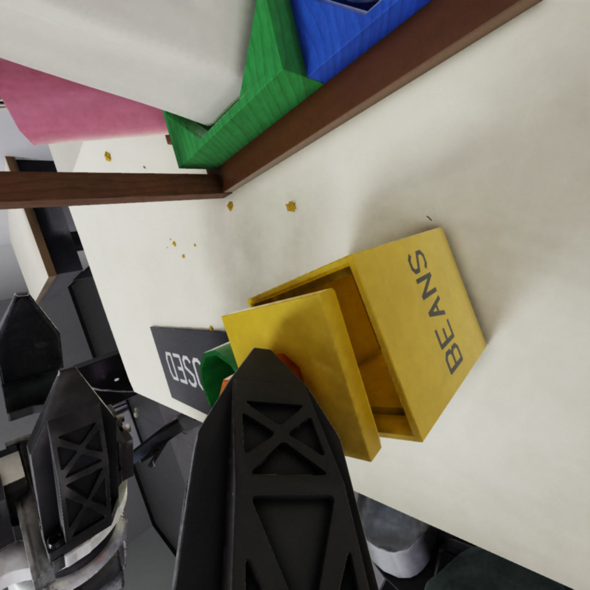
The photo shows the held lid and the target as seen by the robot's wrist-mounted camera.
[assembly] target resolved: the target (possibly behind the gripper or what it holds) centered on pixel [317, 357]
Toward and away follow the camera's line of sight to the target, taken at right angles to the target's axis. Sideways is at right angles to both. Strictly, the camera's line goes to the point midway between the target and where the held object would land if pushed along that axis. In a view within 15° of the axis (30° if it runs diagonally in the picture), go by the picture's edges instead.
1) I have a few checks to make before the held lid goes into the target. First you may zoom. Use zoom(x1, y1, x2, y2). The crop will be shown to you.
zoom(140, 180, 490, 530)
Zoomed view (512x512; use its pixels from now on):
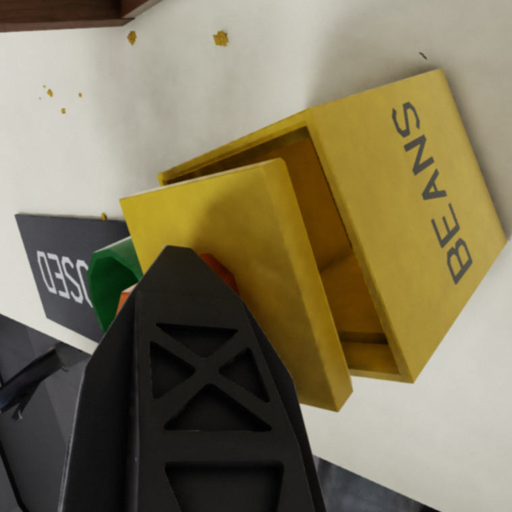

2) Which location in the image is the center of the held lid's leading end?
(235, 273)

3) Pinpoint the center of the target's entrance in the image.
(259, 259)

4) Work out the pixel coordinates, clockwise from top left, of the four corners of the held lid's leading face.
(144, 190), (287, 156), (356, 384), (198, 356)

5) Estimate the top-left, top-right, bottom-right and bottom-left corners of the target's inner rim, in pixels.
(162, 180), (304, 122), (398, 372), (228, 353)

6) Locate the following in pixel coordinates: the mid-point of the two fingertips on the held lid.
(174, 283)

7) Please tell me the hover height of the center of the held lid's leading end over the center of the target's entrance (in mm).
3.7 mm

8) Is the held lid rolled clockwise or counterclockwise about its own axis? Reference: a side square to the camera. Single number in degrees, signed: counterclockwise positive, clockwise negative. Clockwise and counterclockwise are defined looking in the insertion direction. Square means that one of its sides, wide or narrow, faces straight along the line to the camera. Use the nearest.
-22

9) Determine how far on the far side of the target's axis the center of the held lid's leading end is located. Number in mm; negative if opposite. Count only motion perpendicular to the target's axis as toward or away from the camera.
5.2

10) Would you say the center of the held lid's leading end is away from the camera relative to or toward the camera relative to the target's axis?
away

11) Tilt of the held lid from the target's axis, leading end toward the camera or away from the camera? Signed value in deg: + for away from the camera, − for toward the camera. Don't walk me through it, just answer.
3

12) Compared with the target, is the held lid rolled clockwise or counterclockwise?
clockwise
